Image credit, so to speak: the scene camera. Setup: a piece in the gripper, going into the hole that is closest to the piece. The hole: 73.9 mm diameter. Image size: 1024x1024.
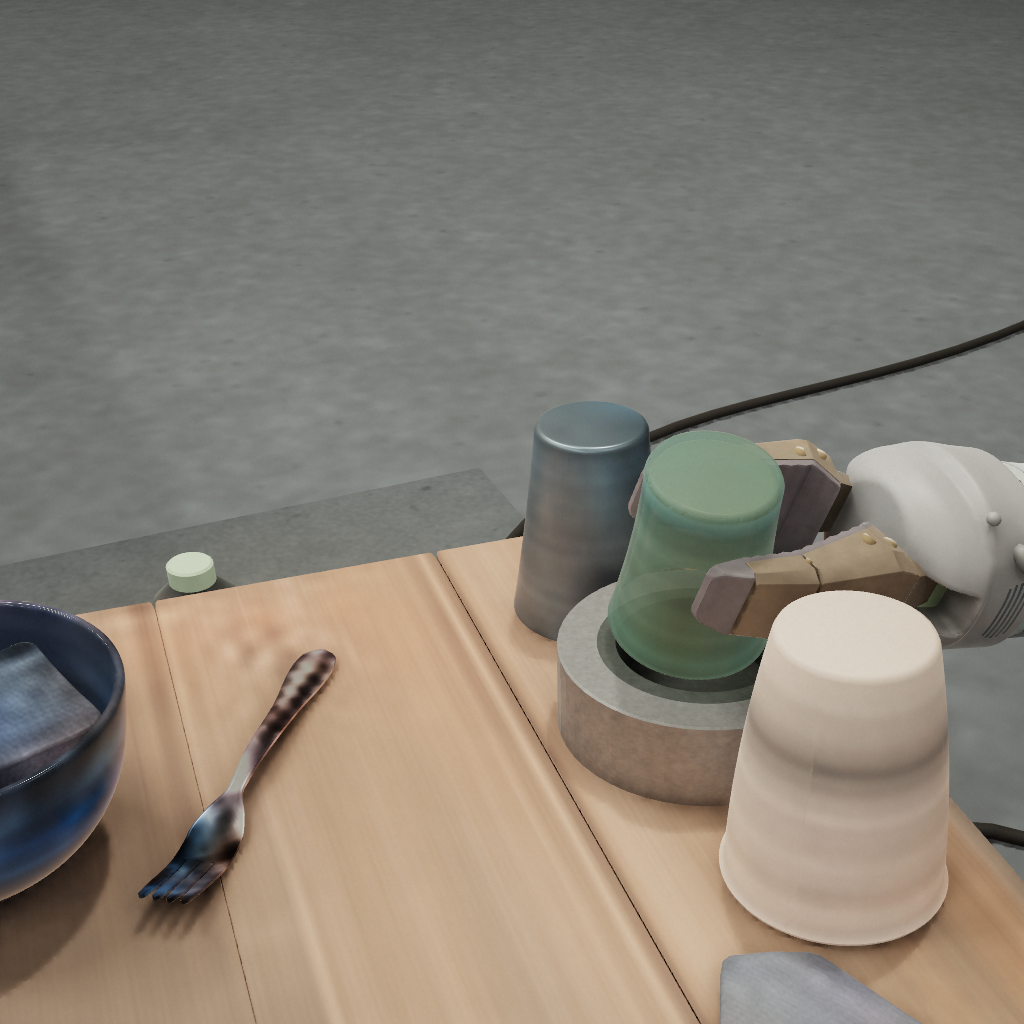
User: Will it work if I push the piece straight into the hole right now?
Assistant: No. Swing the piece's upper end 6 degrees to the left and 12 degrees further from the camera, pivoting on its leading end. Move the piece 6 mm to the right and 2 mm nearer to the camera. Then guide it straight in.
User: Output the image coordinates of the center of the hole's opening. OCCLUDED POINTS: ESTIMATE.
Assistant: (700, 642)
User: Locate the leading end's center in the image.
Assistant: (687, 621)
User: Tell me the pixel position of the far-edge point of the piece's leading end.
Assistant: (692, 566)
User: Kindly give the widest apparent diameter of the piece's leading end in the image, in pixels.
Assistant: 163 px
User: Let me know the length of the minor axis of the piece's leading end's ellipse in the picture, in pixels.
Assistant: 114 px
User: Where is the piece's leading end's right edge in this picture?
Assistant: (768, 631)
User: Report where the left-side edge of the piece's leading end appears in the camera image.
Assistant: (607, 611)
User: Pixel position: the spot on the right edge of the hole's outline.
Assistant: (786, 647)
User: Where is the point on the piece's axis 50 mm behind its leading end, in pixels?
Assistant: (703, 536)
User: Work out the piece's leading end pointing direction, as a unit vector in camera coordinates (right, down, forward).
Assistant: [-0.06, 0.74, 0.67]
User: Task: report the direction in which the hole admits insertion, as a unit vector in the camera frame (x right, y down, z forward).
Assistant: [0.02, 0.87, 0.48]
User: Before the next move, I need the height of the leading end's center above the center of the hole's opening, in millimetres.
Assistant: 9 mm
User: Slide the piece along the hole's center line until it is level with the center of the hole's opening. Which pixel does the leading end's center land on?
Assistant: (687, 639)
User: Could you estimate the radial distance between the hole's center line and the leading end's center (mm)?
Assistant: 6 mm
